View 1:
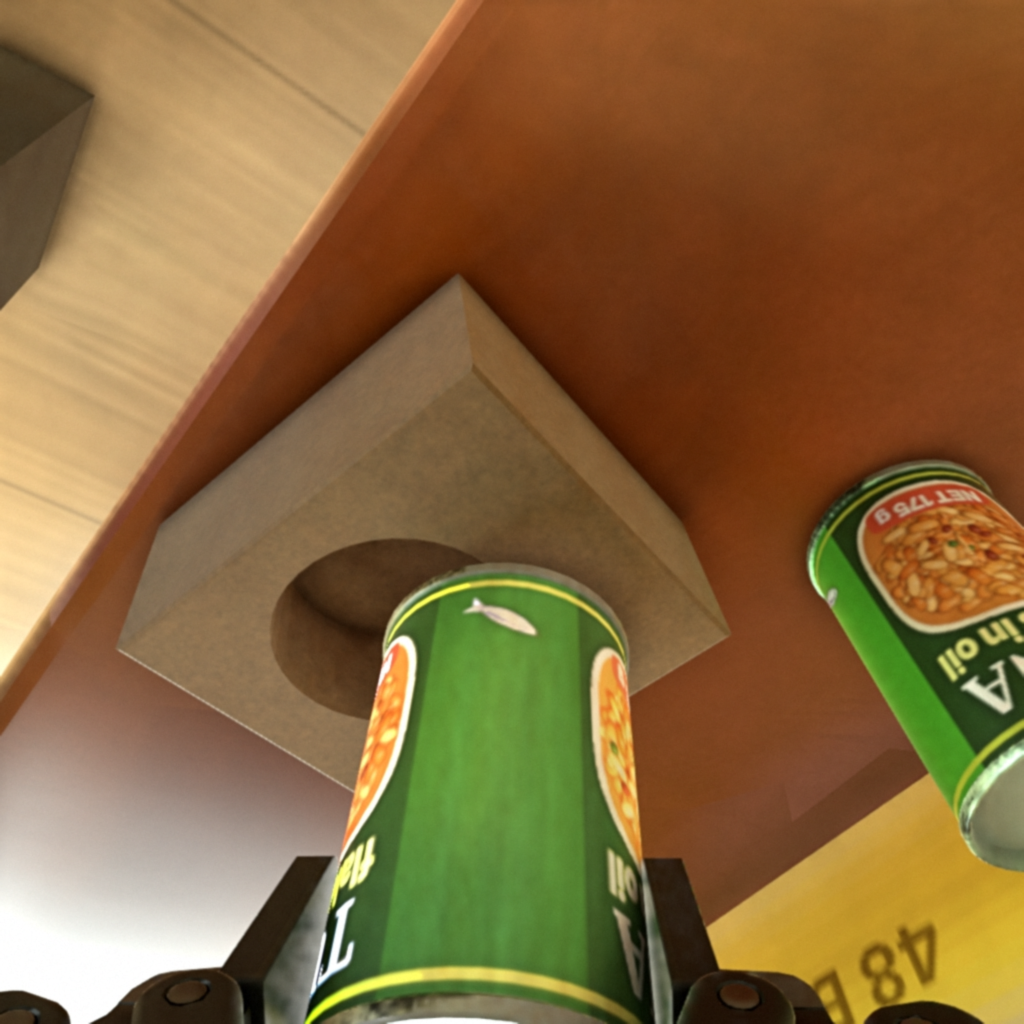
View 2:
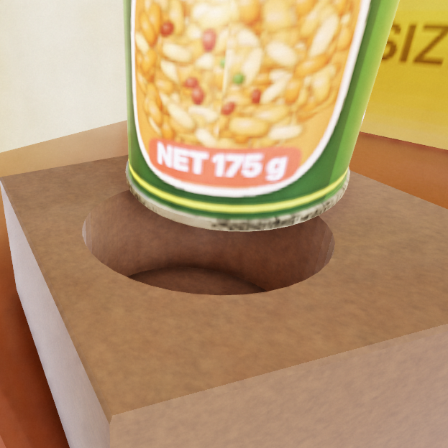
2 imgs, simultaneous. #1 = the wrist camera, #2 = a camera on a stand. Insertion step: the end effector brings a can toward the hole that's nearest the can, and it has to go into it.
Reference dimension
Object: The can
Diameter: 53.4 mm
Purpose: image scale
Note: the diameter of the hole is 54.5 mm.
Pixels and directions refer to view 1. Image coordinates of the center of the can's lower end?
x=506, y=655

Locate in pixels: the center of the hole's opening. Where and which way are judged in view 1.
x=397, y=637

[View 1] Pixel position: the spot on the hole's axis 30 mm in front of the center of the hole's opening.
x=398, y=745

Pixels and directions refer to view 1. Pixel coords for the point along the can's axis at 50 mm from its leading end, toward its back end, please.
x=492, y=861

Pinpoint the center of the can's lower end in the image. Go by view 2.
x=228, y=171

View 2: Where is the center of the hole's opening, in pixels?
x=199, y=225

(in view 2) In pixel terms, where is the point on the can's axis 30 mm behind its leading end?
x=243, y=52

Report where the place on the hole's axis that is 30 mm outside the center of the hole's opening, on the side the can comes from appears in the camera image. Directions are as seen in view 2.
x=212, y=91

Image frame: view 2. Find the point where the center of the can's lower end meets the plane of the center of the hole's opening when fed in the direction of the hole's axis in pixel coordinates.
x=226, y=188

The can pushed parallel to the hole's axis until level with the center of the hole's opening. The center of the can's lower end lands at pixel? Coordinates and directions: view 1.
x=503, y=640

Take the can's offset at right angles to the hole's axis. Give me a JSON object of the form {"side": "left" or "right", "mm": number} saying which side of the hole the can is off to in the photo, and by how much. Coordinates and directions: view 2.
{"side": "right", "mm": 5}

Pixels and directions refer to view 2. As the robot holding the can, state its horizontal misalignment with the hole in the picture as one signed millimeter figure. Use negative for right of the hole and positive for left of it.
-5 mm

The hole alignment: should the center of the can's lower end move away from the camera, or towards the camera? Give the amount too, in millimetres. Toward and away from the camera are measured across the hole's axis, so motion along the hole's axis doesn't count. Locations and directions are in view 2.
Towards, 23 mm

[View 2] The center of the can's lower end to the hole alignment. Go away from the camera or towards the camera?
Towards

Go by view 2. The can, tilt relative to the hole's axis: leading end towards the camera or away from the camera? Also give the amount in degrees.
Away, 9 degrees

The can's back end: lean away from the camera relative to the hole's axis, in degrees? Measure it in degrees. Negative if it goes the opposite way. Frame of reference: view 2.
-9

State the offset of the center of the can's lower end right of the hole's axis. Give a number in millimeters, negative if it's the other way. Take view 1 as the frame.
+23

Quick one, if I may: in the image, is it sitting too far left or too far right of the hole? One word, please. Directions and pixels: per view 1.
right
